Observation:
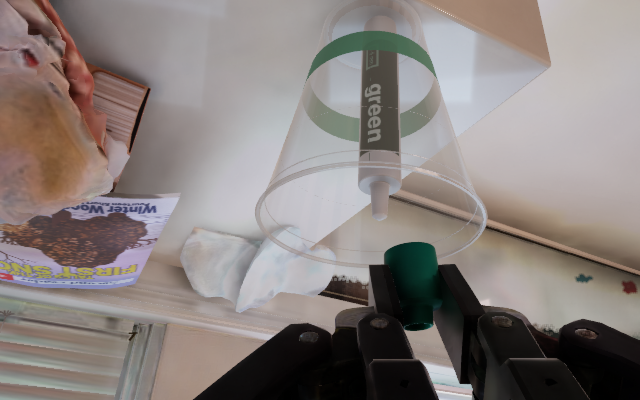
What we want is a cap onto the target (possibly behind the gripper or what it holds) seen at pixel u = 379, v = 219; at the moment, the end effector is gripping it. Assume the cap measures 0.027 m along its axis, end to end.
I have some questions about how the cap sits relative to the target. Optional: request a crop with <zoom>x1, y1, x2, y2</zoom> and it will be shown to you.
<zoom>300, 130, 500, 330</zoom>
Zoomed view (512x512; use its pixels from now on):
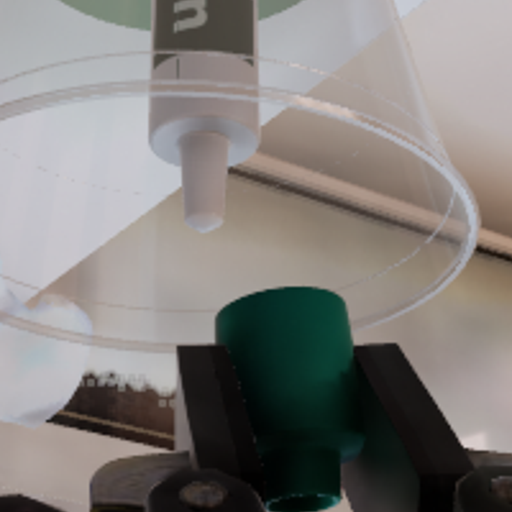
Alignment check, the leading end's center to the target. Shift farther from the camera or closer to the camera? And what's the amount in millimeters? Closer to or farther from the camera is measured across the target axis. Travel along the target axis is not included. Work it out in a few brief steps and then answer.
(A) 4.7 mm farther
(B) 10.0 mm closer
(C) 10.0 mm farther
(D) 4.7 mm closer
Leading end at (279, 310), target at (203, 229)
Gap along the axis ≈ 17.8 mm
Pushed straight on, it lands at (276, 198)
Its miss has a component of 30.6 px closer to the camera
Scale that way ≈ 3.07 px/mm
Offset = 30.6 / 3.07 = 10.0 mm
Answer: C
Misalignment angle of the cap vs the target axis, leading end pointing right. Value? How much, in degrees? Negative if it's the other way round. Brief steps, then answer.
Leading end at (279, 310)
20 mm back along its center line: (294, 449)
If it were straight, that would be at (282, 451)
The difference has a component of 11.6 px right
At about 7.75 px/mm, that's 11.6 / 7.75 = 1.5 mm
Its back end leans asin(1.5 / 20) = 4° that way, so its leading end points left
Answer: -4
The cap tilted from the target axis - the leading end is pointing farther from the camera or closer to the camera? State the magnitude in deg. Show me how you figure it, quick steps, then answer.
Leading end at (279, 310)
20 mm back along its center line: (294, 449)
If it were straight, that would be at (282, 451)
The difference has a component of 1.2 px closer to the camera
At about 2.27 px/mm, that's 1.2 / 2.27 = 0.5 mm
Its back end leans asin(0.5 / 20) = 1° that way, so its leading end points farther from the camera
Answer: farther, 1°
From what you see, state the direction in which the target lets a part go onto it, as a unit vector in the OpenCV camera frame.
[0.07, -0.87, 0.48]
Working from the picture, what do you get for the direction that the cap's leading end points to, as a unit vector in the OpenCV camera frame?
[0.00, -0.86, 0.52]
